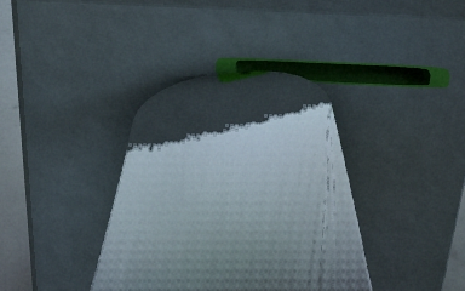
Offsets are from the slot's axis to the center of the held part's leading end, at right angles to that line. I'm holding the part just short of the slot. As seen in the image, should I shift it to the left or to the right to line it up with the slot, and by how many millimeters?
To the right, 15.4 mm
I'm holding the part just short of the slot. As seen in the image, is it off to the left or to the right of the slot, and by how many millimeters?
To the left, 15.4 mm
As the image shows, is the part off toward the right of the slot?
No
